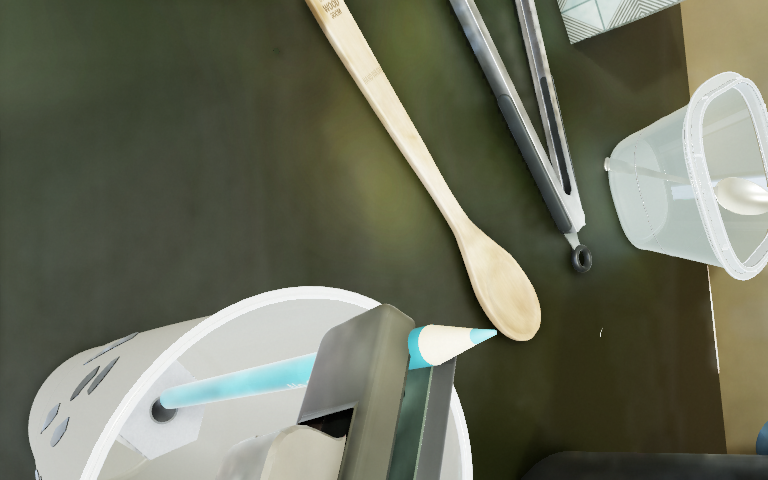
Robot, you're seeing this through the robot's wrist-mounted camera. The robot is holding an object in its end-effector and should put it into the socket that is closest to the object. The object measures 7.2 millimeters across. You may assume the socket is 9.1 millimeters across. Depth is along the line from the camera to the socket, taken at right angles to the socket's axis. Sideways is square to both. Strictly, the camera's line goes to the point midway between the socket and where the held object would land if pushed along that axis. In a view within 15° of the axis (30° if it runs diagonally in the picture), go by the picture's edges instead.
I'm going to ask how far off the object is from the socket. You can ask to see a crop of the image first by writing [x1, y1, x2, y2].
[100, 340, 210, 450]
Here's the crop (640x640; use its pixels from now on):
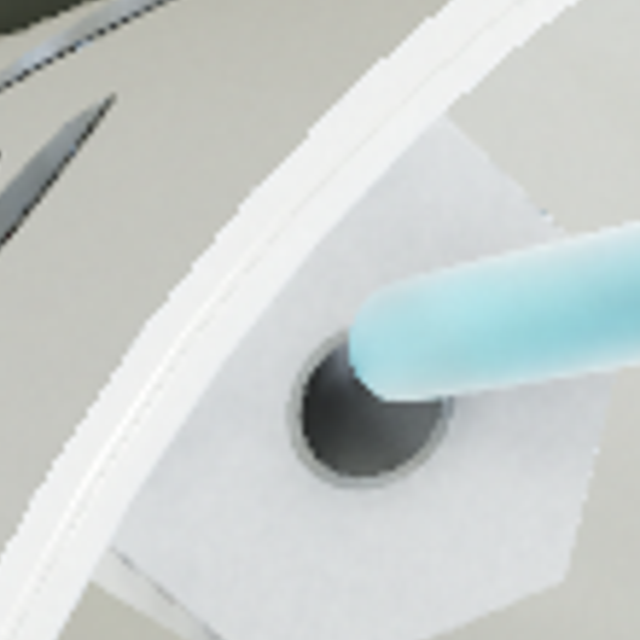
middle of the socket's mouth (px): [372, 404]
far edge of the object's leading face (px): [458, 360]
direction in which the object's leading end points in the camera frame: [-0.61, 0.27, 0.75]
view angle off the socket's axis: 20°
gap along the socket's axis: 17 mm
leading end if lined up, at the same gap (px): [464, 439]
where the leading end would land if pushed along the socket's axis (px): [313, 311]

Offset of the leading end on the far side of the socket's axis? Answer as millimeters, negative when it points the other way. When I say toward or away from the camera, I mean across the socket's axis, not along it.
-6

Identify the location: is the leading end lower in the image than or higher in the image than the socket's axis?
higher

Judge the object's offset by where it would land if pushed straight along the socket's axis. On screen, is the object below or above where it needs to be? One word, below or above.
above

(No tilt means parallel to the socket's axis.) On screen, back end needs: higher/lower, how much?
Lower, 9°

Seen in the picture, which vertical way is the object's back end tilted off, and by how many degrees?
Up, 9°
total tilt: 10°
